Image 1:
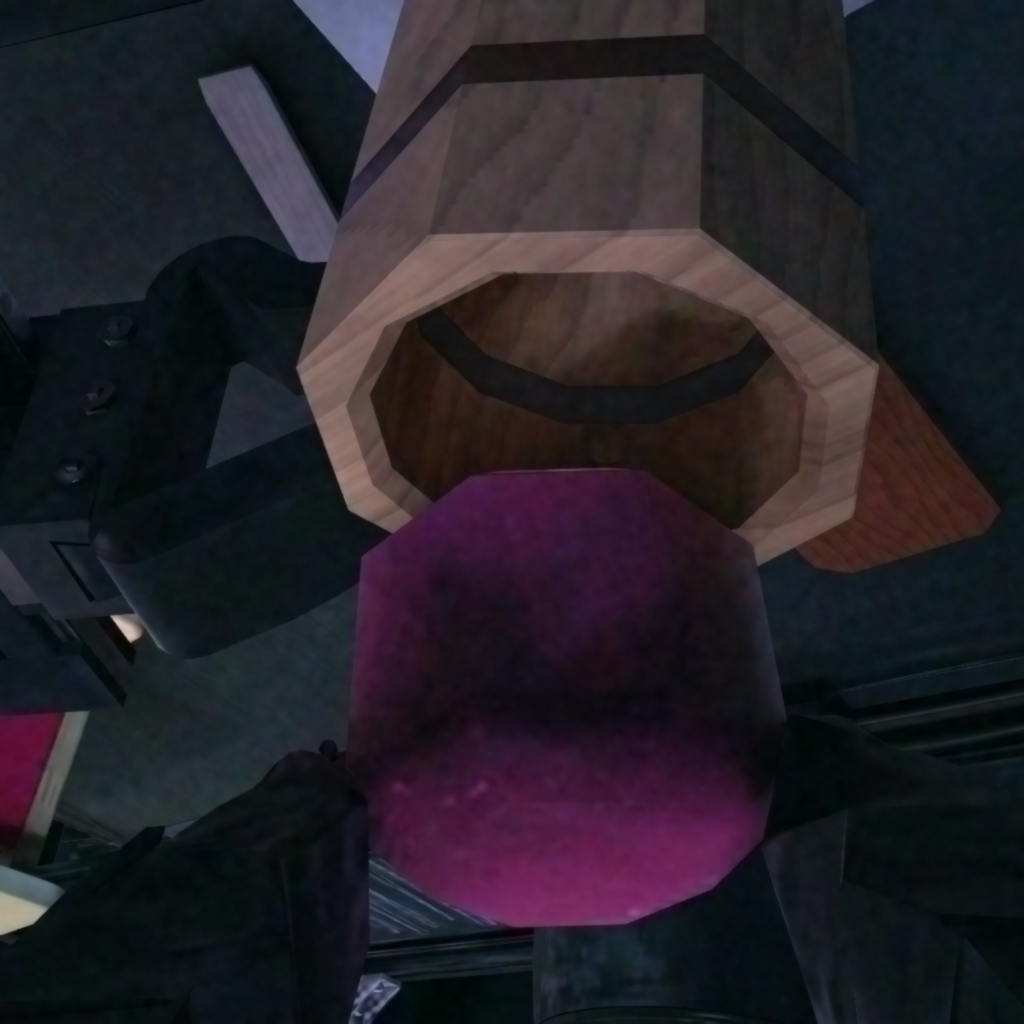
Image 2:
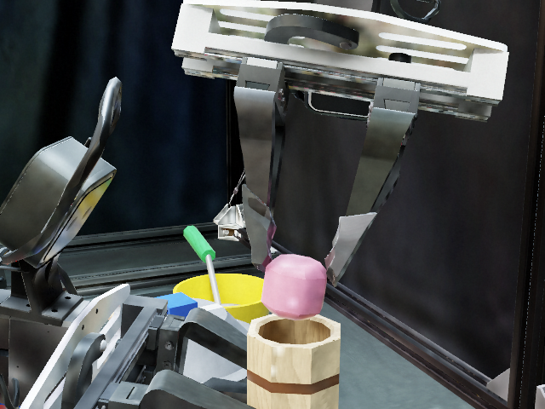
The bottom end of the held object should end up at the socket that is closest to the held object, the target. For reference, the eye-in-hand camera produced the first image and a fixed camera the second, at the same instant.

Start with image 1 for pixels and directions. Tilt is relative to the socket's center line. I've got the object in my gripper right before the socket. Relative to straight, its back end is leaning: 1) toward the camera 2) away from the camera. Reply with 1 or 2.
1
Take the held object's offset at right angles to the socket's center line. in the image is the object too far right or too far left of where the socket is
too far left
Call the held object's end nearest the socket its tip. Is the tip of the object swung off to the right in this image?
No.
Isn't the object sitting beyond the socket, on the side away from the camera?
Yes
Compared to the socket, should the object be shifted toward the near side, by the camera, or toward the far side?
Toward the near side, 2.5 mm.
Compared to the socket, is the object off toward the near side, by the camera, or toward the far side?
Toward the far side, 2.5 mm.
